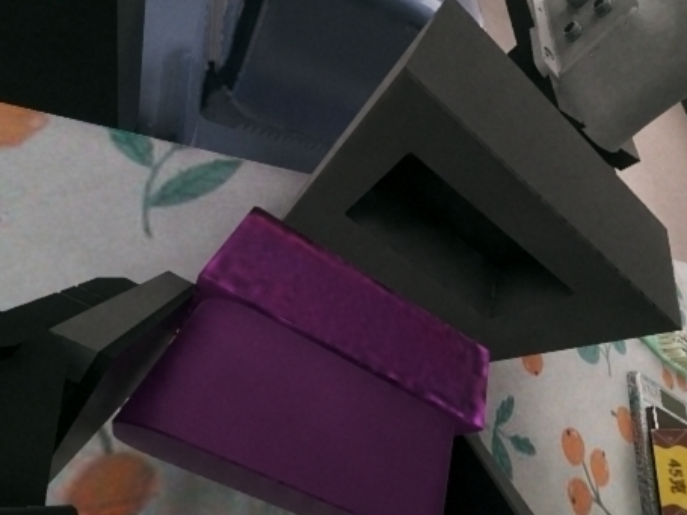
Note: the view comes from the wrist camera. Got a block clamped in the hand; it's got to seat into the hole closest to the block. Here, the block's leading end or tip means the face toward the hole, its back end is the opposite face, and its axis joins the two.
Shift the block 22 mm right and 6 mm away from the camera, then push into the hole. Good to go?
Not yet. Swing the block's back end 3° left and 7° away from the camera, pivoting on its leading end. Turn it 4° clockwise, as seen from its back end. Then make that move, and guide it straight in.
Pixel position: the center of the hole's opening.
[457, 253]
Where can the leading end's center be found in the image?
[352, 312]
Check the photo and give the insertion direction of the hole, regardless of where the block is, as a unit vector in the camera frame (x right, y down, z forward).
[0.31, -0.76, 0.56]
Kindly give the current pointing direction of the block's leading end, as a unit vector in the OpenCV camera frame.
[0.25, -0.71, 0.66]
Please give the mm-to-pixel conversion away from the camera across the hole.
2.0
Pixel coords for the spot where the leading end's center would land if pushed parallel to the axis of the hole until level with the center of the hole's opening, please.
[393, 218]
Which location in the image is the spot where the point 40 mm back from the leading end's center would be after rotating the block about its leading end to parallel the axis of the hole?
[274, 488]
